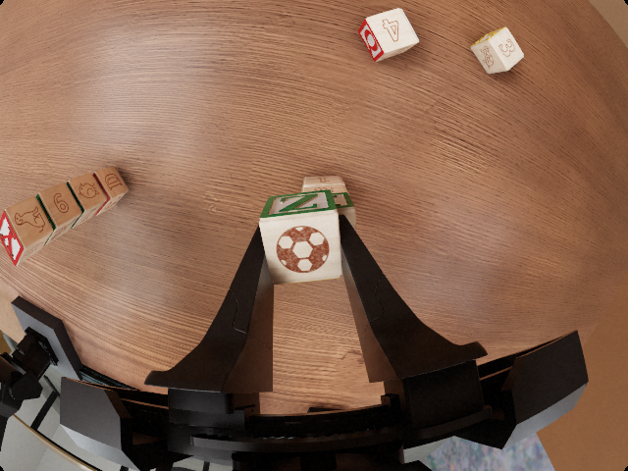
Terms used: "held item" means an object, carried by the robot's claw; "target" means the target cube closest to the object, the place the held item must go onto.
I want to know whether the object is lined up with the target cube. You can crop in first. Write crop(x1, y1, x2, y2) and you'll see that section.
crop(220, 140, 400, 320)
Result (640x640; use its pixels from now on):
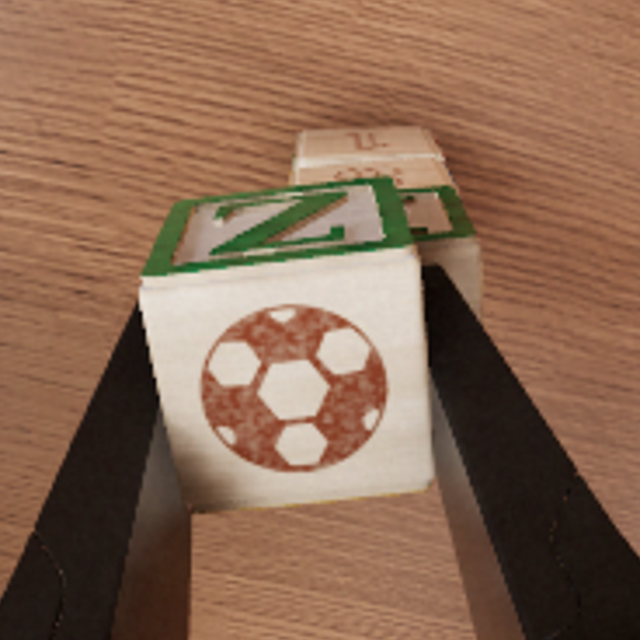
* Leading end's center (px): (296, 291)
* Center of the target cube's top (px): (382, 345)
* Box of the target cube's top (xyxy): [264, 235, 488, 447]
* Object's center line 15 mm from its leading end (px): (295, 336)
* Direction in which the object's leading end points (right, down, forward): [-0.02, -0.41, 0.91]
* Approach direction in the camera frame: [-0.02, -0.39, 0.92]
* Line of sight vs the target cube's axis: 24°
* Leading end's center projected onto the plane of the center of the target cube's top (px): (296, 288)
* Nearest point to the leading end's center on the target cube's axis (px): (382, 348)
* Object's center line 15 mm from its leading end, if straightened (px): (294, 334)

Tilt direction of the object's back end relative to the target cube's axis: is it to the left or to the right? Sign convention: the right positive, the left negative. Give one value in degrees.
0

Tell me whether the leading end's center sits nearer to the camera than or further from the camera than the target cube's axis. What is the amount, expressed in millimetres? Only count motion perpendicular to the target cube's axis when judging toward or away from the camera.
9.3 mm nearer

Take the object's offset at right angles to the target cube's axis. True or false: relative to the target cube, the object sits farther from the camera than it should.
False

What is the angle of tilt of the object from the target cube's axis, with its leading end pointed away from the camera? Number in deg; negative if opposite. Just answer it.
-1

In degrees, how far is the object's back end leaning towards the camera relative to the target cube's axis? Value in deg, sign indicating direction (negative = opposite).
-1

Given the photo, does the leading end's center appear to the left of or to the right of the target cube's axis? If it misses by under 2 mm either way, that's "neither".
Left

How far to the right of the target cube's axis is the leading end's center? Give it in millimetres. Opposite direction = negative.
-11.3
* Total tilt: 1°
